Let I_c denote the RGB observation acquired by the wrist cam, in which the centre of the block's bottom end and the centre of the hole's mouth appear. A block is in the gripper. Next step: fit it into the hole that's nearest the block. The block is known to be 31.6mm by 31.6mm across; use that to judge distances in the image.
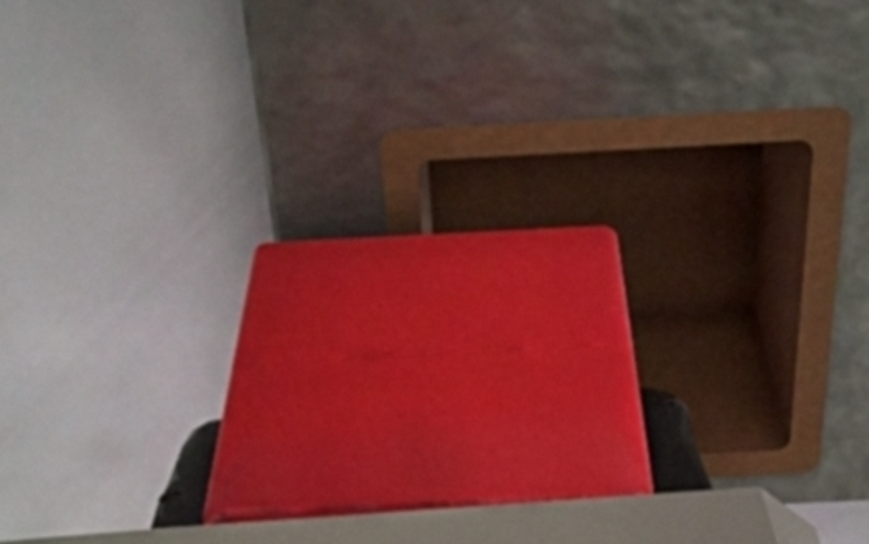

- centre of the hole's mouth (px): (614, 313)
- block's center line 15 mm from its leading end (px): (443, 485)
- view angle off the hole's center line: 35°
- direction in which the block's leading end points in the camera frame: [0.01, -0.58, 0.81]
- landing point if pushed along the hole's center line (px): (444, 332)
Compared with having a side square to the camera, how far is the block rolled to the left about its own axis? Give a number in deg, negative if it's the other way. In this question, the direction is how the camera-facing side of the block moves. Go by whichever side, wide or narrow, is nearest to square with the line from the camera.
4
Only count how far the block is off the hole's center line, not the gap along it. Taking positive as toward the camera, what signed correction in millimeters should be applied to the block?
+0.6 mm
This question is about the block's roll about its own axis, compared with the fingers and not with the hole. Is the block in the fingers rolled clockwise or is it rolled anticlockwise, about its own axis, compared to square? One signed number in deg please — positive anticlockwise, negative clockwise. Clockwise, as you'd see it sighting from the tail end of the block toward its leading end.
-2
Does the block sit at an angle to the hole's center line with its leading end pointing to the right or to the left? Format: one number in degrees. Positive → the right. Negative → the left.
1
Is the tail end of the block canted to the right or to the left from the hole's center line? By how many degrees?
left, 1°
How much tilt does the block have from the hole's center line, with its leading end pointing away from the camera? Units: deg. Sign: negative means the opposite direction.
1
